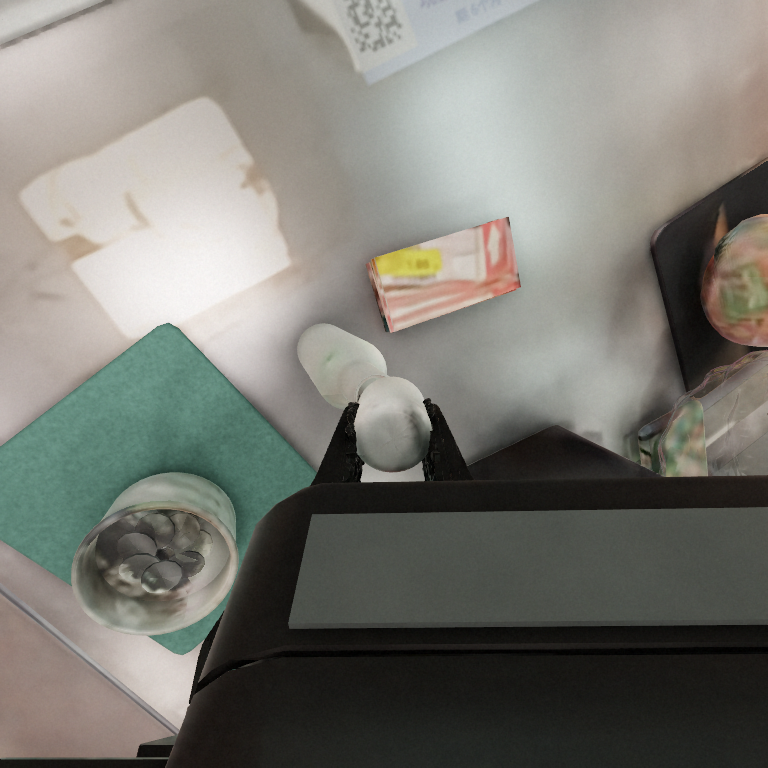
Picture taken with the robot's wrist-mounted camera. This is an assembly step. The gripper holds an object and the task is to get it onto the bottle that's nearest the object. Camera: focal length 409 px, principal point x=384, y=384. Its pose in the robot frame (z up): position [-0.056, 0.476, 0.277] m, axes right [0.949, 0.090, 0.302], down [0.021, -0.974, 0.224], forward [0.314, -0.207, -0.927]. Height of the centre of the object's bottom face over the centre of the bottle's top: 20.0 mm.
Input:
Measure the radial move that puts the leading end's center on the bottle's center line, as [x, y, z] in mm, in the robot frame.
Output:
[0.1, -0.4, 0.0]
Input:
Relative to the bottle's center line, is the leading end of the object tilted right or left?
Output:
right
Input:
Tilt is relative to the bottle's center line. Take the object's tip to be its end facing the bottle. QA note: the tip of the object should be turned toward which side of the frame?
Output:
Left
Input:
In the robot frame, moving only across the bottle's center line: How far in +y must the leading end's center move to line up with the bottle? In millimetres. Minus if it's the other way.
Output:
-0.4
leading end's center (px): x=391, y=409
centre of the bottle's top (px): x=375, y=395
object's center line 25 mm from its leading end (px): x=392, y=436
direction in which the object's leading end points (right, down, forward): [0.01, -0.26, 0.97]
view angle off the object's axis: 18 degrees
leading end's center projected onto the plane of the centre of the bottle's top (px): x=375, y=395
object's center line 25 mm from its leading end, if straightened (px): x=418, y=433
